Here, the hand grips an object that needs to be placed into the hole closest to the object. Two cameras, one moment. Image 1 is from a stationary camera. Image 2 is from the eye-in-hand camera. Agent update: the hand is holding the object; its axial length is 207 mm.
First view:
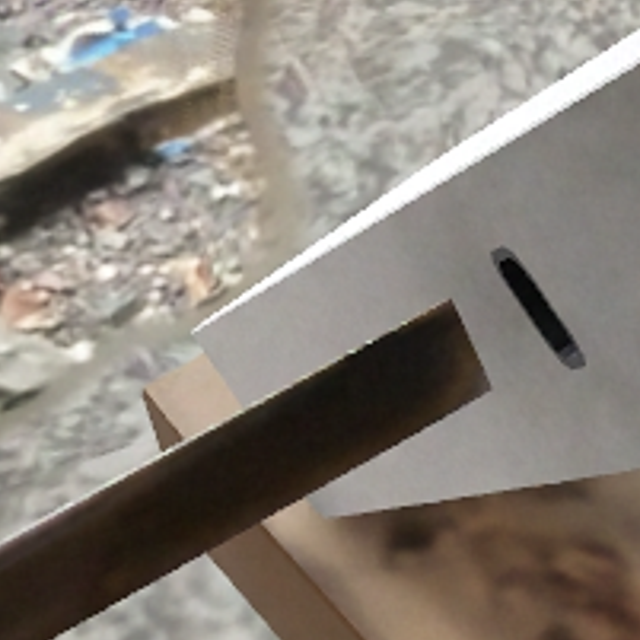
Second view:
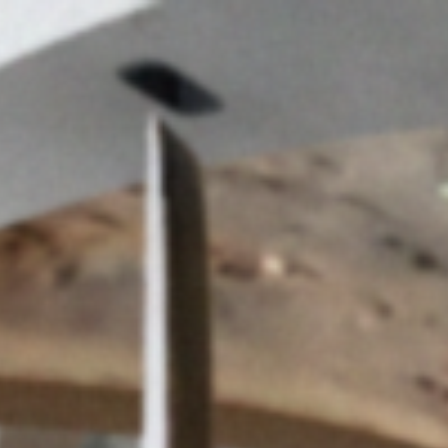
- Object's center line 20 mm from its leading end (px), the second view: (179, 289)

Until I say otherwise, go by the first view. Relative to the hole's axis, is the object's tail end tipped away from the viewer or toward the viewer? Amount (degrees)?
6° toward
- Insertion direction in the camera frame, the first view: [0.79, -0.56, 0.27]
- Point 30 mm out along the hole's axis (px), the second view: (177, 329)
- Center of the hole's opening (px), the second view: (171, 89)

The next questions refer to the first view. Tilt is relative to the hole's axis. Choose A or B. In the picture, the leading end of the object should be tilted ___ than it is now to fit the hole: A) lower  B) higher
B
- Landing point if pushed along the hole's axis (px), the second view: (173, 82)
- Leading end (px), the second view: (176, 137)
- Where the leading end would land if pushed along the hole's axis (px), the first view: (535, 296)
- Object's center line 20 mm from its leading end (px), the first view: (281, 448)
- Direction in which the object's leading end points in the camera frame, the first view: [0.83, -0.44, 0.35]
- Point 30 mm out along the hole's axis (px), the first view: (271, 504)

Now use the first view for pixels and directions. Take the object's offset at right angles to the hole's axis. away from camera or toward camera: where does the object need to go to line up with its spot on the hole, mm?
away from camera, 1.2 mm
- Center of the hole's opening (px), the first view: (537, 308)

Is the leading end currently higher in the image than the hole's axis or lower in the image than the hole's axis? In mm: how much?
1.0 mm higher

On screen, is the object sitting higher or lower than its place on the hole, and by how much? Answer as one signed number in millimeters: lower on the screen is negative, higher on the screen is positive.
+1.0 mm
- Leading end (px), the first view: (471, 344)

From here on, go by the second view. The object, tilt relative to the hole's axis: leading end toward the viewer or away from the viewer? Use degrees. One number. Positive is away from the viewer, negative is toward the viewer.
9
